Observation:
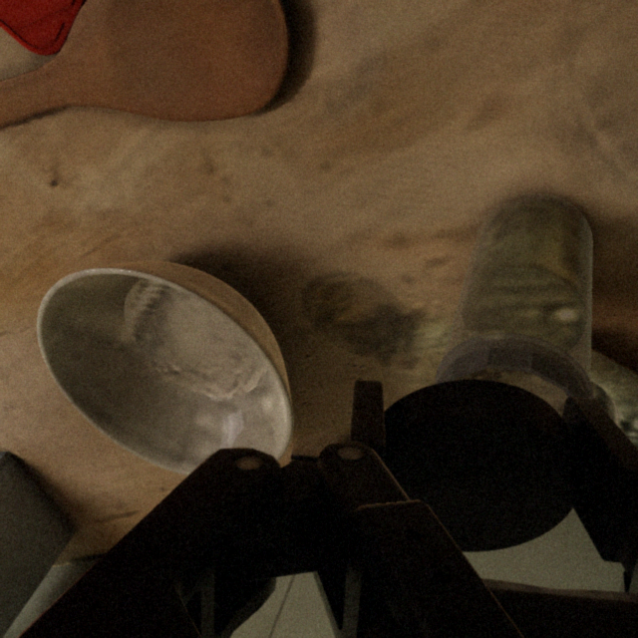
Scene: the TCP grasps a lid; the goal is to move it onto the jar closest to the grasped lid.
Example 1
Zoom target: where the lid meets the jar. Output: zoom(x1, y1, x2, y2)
zoom(248, 150, 638, 540)
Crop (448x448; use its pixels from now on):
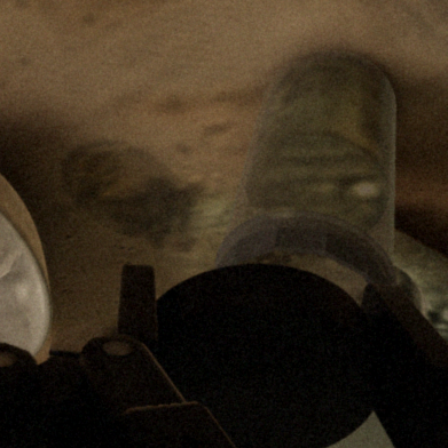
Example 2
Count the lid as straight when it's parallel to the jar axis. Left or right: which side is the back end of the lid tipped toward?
Right
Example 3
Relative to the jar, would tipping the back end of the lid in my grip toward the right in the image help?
No
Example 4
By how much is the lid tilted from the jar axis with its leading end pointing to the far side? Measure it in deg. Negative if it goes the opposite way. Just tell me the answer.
1
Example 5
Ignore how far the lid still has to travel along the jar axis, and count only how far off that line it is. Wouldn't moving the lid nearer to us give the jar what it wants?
No
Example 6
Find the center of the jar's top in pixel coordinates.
[297, 311]
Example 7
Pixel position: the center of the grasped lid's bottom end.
[250, 346]
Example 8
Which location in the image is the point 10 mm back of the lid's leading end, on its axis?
[255, 383]
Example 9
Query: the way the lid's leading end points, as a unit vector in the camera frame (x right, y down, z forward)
[0.09, -0.60, 0.79]
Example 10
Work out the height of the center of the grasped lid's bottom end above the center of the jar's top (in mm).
27.8
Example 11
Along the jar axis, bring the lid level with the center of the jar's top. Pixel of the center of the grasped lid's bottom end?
[265, 263]
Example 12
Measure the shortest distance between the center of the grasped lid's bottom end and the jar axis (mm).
17.7
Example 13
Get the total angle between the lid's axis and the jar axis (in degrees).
13
